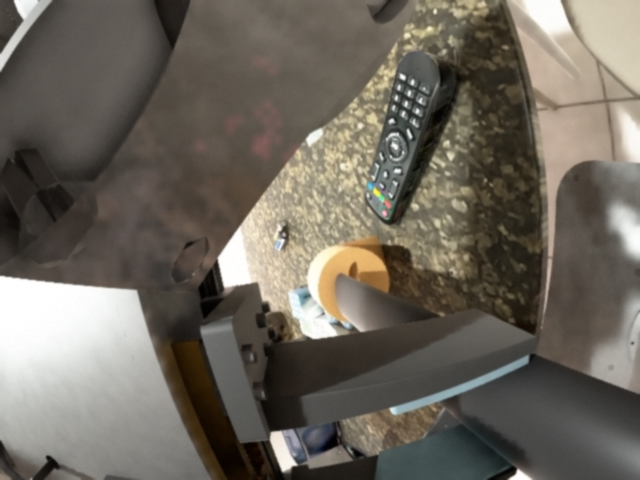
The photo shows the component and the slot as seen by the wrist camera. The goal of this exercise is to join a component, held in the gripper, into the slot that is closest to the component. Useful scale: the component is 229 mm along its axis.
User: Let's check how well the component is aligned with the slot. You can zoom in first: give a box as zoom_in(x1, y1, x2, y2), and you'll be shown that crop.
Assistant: zoom_in(280, 210, 420, 350)
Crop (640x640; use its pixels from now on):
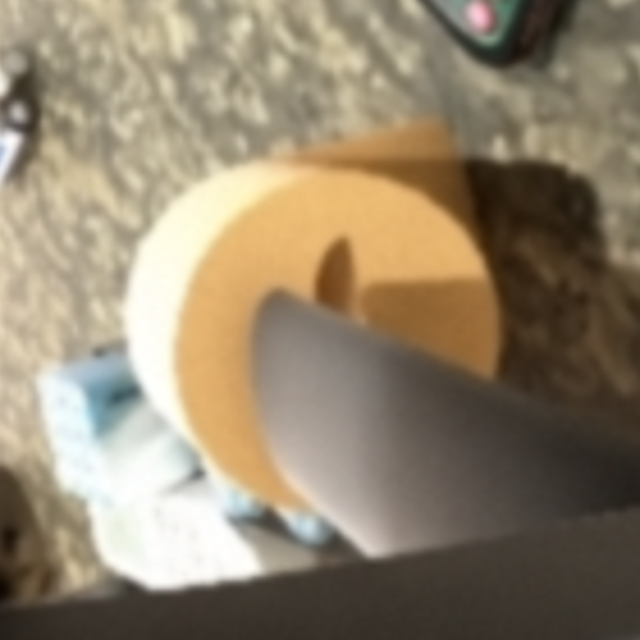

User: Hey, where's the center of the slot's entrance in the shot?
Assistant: (342, 346)

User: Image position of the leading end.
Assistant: (276, 397)

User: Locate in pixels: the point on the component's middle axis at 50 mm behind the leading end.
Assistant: (370, 469)

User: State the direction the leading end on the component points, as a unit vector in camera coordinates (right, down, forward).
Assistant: [-0.20, -0.02, 0.98]

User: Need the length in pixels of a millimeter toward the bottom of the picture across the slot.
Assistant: 5.4

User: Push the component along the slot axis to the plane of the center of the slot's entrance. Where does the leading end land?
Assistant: (265, 389)

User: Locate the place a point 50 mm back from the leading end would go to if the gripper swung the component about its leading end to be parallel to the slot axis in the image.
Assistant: (375, 469)

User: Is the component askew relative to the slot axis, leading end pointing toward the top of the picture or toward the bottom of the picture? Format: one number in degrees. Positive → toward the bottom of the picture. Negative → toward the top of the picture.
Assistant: 0

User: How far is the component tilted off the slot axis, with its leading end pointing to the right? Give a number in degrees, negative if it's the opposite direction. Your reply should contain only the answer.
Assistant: 1

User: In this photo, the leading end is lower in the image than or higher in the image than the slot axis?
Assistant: Lower

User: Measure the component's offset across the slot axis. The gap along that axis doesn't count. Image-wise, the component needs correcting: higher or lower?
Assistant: Higher

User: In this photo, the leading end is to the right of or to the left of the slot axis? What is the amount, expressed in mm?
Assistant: Left, 15 mm

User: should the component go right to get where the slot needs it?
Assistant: yes

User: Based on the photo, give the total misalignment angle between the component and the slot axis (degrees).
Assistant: 1°
